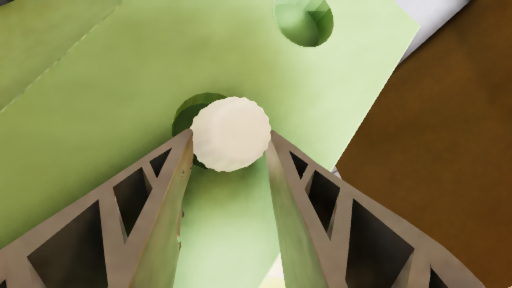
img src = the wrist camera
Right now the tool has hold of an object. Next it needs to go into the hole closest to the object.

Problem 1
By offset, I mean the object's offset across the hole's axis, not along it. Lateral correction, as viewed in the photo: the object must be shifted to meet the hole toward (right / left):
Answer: Left
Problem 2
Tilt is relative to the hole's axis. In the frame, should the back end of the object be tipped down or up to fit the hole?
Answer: up
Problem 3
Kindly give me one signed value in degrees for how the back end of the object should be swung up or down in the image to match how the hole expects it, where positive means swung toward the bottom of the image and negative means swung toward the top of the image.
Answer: -6°
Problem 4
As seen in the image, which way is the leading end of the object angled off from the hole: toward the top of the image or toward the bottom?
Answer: top
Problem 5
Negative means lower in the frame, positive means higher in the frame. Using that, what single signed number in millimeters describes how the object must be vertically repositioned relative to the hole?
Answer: +1.6 mm
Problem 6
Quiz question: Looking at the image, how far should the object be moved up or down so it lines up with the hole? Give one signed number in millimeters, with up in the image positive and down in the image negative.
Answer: +1.6 mm
